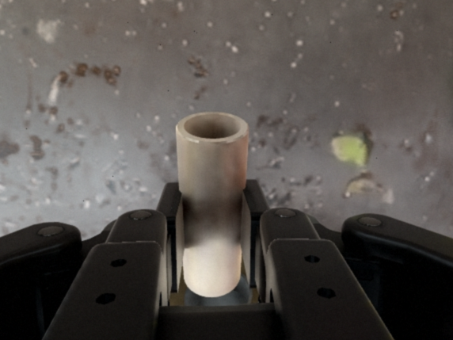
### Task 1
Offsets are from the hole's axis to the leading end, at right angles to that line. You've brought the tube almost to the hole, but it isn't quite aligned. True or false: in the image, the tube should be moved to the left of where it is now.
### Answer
False

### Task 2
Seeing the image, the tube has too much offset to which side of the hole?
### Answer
The left

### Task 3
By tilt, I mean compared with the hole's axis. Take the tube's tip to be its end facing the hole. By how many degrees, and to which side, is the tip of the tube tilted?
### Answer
8° to the left

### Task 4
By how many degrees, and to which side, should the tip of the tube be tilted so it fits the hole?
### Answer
8° to the right
